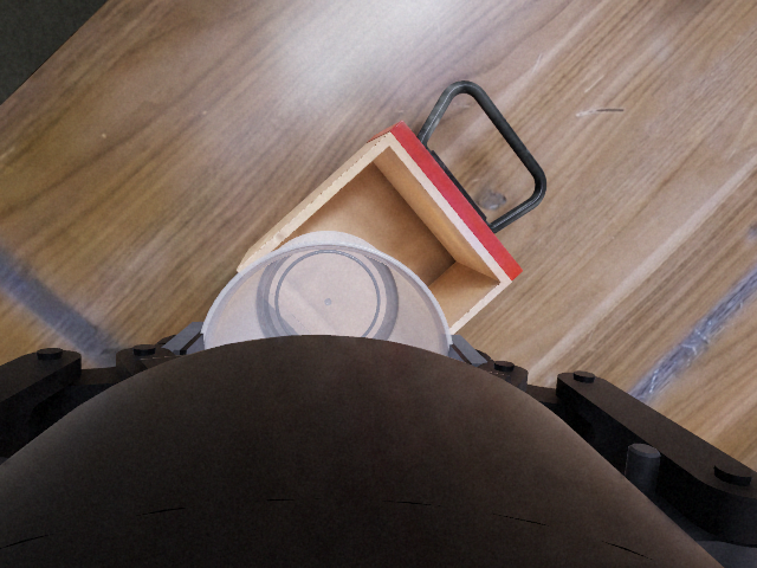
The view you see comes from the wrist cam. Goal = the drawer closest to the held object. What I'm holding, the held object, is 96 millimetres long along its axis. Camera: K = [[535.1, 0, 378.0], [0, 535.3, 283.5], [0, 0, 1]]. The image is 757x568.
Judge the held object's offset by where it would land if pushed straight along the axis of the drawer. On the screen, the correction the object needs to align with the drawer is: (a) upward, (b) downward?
(a) upward
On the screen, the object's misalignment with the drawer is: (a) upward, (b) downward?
(b) downward
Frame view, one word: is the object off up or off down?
down
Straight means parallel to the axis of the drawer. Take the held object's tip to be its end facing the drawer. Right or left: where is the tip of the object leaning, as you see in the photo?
right
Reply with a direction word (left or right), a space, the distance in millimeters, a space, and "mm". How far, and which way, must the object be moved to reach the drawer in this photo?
right 33.3 mm
